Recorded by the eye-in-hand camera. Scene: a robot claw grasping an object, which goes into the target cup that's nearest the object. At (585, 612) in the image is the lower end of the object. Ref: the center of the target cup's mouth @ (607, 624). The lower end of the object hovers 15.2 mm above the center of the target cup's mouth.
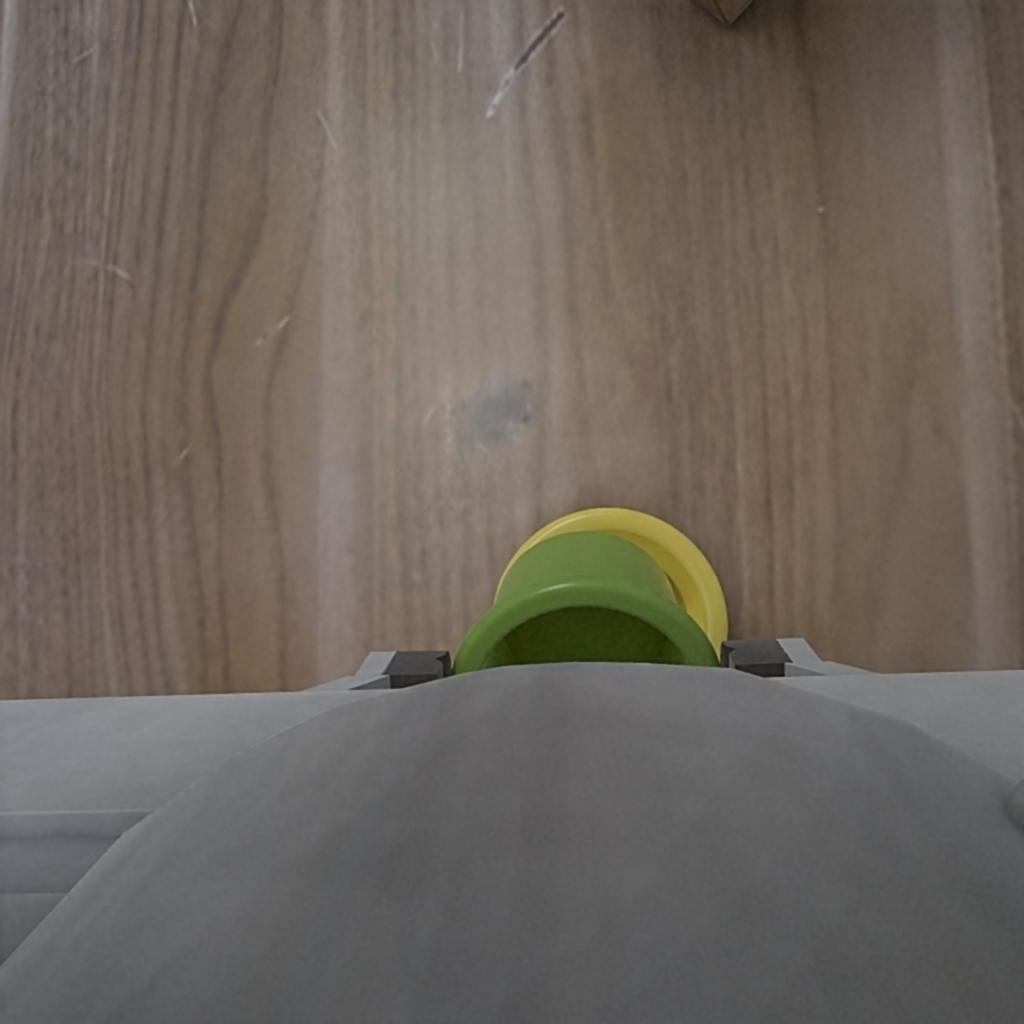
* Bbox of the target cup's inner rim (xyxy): [513, 529, 703, 720]
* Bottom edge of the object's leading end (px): (586, 688)
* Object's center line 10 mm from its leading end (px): (585, 634)
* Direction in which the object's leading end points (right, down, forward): [0.06, -0.38, 0.92]
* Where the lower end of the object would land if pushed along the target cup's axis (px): (588, 613)
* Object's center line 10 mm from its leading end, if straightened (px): (582, 610)
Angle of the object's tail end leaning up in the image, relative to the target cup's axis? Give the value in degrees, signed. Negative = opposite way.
-30
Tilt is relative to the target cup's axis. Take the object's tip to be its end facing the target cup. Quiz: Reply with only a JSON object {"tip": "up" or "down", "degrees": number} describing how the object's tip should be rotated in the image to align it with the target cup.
{"tip": "down", "degrees": 30}
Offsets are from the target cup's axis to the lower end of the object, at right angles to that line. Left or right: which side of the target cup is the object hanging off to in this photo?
left
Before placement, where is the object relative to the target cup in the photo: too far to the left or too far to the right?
It's too far to the left.
